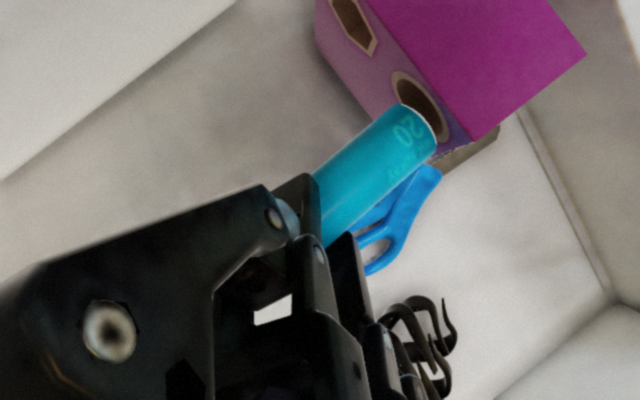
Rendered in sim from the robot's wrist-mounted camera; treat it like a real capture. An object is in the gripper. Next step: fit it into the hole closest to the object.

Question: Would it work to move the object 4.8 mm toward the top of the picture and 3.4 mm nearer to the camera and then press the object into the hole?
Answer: No. Swing the object's rear end 3 deg toward the top of the picture and 7 deg further from the camera, pivoting on its leading end. Then make that move, and slide it straight in.
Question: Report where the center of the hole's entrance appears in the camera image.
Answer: (419, 108)
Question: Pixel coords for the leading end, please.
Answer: (416, 126)
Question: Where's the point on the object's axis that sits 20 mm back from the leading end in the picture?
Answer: (376, 160)
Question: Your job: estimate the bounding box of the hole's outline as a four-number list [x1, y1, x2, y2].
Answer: [396, 78, 442, 135]
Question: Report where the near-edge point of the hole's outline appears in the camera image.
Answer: (429, 99)
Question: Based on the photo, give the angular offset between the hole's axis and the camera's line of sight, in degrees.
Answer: 71
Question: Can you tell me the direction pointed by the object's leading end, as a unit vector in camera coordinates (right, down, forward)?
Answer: [0.75, -0.64, 0.13]
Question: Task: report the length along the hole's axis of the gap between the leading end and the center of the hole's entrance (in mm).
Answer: 3.8
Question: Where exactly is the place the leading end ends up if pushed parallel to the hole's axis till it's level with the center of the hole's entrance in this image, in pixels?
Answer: (424, 120)
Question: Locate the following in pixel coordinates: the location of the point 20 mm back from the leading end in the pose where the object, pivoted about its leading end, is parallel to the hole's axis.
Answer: (374, 159)
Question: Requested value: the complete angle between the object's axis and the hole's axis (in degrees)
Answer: 7
